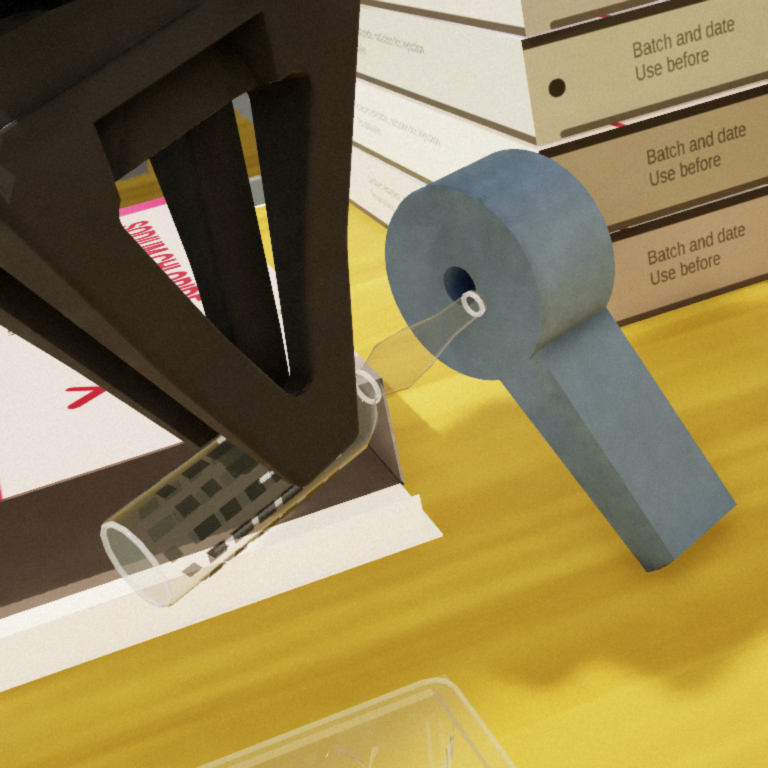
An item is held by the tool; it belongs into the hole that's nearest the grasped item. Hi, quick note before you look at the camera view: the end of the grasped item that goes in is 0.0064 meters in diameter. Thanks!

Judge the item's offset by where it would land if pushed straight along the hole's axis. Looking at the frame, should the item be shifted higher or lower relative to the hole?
Higher

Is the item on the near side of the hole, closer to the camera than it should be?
Yes

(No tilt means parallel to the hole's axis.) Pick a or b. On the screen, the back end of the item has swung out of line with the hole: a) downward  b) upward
a

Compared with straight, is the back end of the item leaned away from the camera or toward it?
Away from the camera
